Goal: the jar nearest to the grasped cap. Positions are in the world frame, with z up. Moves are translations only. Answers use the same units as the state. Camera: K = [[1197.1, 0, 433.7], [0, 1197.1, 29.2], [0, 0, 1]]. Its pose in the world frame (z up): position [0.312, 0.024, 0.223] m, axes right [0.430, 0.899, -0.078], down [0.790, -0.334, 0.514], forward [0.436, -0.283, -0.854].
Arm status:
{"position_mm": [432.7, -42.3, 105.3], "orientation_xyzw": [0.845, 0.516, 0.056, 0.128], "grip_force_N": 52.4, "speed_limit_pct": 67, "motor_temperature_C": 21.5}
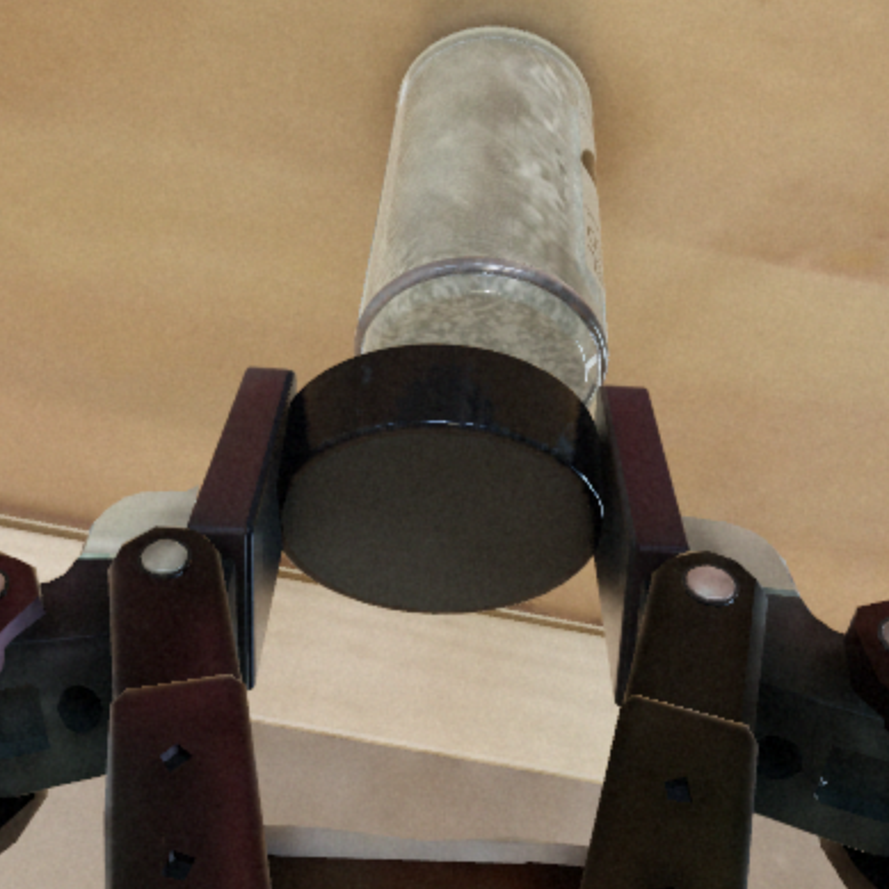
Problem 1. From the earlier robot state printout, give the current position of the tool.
[432.7, -42.3, 105.3]
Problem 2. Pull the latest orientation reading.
[0.845, 0.516, 0.056, 0.128]
